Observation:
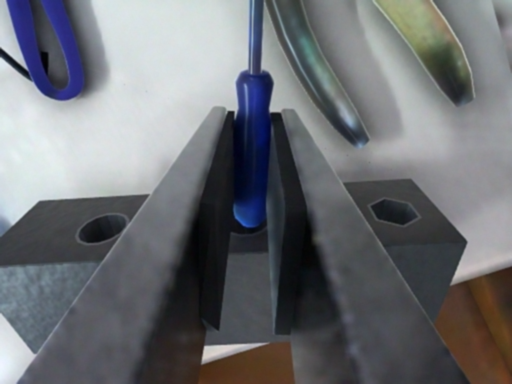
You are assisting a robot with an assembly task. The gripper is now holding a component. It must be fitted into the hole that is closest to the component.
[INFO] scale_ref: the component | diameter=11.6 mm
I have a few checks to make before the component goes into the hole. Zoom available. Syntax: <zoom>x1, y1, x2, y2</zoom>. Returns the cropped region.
<zoom>90, 120, 300, 330</zoom>
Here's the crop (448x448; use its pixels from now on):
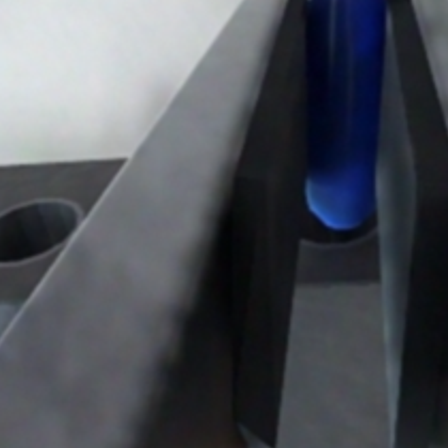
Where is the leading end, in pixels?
(342, 210)
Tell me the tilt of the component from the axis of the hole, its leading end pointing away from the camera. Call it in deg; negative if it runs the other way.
9
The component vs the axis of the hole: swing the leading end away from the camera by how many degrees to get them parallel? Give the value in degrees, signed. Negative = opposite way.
-9
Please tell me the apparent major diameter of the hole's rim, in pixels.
98
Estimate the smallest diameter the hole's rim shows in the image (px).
58
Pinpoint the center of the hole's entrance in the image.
(334, 212)
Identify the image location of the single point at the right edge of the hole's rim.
(383, 208)
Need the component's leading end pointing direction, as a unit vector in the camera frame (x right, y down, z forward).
[-0.03, 0.76, 0.65]
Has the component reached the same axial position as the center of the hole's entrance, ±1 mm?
No
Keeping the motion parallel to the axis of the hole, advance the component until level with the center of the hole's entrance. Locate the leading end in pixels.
(344, 230)
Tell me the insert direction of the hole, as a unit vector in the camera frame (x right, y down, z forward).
[0.06, 0.84, 0.53]
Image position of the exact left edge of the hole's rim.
(285, 217)
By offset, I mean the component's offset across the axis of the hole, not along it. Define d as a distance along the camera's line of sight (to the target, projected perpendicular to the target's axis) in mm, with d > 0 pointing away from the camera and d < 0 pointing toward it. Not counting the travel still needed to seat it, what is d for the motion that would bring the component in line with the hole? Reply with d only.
5
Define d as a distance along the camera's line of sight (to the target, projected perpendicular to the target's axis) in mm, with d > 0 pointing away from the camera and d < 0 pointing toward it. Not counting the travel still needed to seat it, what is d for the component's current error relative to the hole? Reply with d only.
-5
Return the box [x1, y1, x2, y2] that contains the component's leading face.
[312, 190, 372, 232]
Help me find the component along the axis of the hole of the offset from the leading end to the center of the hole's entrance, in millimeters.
4
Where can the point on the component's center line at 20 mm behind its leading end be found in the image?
(345, 112)
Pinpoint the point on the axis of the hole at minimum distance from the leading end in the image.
(332, 193)
